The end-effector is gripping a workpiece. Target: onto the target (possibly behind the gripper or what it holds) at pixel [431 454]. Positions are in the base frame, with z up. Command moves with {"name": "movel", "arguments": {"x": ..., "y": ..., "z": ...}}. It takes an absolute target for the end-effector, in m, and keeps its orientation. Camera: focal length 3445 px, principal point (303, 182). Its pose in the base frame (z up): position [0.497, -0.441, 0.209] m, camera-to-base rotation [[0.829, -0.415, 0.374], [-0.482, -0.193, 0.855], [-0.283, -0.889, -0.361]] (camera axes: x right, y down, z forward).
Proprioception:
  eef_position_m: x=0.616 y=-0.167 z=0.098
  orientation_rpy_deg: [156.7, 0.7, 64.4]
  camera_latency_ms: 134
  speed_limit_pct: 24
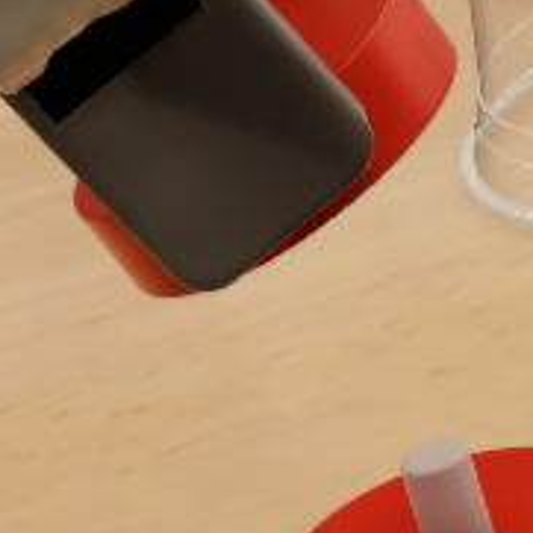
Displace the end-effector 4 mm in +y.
{"name": "movel", "arguments": {"x": 0.616, "y": -0.163, "z": 0.098}}
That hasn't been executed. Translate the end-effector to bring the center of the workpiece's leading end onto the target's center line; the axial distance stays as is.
{"name": "movel", "arguments": {"x": 0.619, "y": -0.169, "z": 0.098}}
